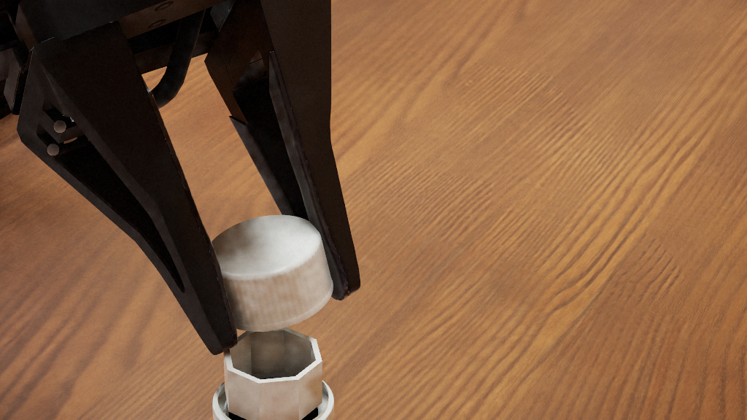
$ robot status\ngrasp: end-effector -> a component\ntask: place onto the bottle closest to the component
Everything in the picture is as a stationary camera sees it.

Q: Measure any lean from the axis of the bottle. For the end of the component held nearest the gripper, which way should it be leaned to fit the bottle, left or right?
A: right
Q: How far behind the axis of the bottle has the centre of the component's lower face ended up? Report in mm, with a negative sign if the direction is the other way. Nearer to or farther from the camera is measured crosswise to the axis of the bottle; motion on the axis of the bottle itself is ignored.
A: 15.8
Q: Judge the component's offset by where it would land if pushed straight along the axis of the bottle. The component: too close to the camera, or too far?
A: Too far
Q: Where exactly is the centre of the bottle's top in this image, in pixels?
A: (272, 354)
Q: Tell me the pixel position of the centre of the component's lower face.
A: (274, 297)
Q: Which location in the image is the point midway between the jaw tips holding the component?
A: (284, 306)
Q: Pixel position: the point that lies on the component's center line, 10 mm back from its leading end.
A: (266, 263)
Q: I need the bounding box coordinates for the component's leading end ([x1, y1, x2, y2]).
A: [215, 264, 333, 332]
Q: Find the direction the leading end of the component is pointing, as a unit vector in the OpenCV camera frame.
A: [0.17, 0.85, 0.50]
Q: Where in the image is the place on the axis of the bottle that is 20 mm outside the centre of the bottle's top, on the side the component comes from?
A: (271, 284)
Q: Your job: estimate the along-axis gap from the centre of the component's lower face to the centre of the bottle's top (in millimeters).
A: 6.2
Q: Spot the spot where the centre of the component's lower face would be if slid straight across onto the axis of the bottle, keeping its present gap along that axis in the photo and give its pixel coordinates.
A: (272, 332)
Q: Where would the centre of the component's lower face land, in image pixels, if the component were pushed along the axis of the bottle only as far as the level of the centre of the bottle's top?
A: (274, 318)
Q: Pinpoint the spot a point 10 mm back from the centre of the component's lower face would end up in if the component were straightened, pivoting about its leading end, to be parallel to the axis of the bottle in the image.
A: (273, 262)
